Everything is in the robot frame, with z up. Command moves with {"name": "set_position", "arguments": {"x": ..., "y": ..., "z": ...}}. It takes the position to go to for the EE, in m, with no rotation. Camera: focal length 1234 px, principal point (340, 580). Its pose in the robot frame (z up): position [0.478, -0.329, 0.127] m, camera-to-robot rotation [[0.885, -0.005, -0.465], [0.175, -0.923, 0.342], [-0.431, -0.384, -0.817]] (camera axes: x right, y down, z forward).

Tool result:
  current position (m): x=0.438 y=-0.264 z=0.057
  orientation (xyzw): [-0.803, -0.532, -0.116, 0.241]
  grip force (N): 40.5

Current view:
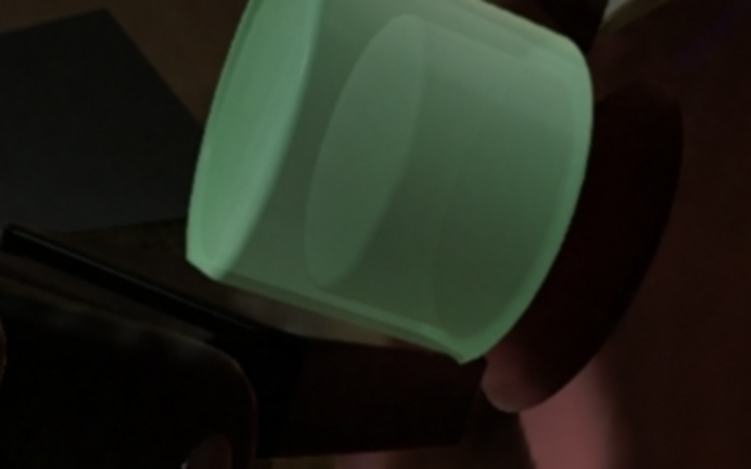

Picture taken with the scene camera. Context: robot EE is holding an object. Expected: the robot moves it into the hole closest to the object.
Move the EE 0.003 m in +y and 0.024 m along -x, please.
{"name": "set_position", "arguments": {"x": 0.414, "y": -0.261, "z": 0.057}}
